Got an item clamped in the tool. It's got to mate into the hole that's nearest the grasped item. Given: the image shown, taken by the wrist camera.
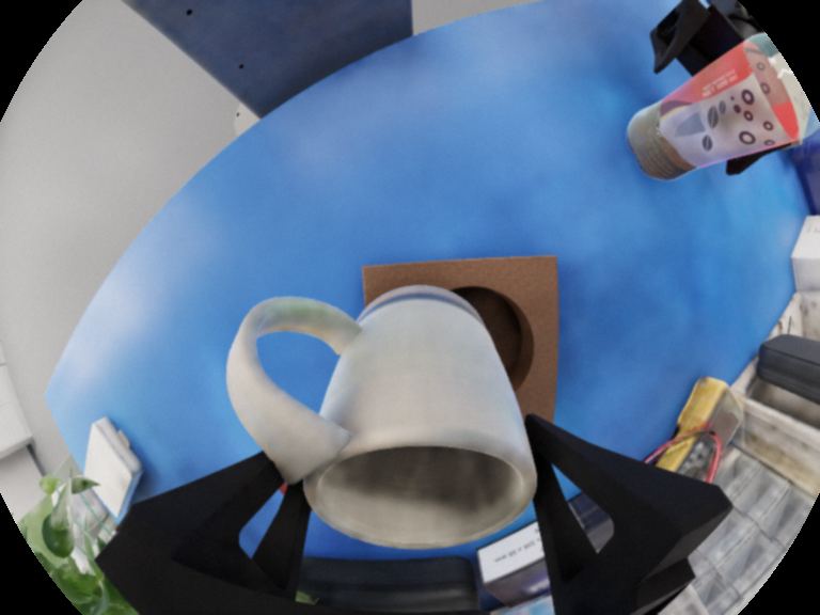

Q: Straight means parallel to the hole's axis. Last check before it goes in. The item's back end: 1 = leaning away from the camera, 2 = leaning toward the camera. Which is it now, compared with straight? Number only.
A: 1
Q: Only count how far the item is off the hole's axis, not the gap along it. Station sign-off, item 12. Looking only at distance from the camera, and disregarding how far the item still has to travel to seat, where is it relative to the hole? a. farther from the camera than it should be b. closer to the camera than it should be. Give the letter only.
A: b
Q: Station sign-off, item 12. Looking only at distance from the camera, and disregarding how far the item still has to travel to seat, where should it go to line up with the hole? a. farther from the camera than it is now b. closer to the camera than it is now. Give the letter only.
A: a
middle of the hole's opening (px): (471, 352)
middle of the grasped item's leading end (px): (419, 352)
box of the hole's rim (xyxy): [406, 286, 534, 412]
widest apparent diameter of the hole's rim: 130 px
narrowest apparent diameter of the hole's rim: 123 px
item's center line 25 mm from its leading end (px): (420, 376)
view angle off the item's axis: 30 degrees
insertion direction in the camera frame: [0.03, -0.11, 0.99]
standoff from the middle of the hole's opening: 13 mm
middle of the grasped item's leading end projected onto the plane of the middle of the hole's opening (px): (419, 347)
